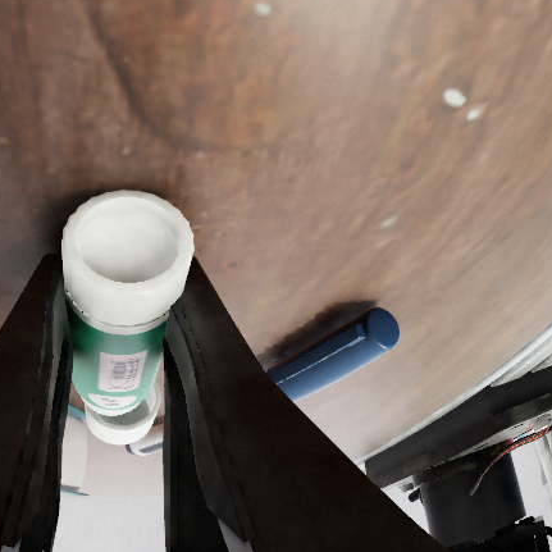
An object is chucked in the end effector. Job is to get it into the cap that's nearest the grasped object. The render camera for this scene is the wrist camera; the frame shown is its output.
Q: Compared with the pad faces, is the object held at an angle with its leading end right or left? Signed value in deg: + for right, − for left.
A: -0.8
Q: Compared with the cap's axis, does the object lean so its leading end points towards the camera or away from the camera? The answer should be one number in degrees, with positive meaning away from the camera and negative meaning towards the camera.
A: 0.0
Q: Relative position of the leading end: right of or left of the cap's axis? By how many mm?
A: Left, 3 mm
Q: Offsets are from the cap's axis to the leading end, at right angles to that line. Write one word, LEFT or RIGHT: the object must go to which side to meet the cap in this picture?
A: RIGHT
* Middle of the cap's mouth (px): (122, 396)
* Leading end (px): (111, 390)
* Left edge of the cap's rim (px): (89, 392)
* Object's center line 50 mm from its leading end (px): (120, 311)
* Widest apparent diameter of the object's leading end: 60 px
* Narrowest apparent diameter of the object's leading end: 52 px
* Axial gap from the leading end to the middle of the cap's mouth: 4 mm
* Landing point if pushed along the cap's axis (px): (111, 394)
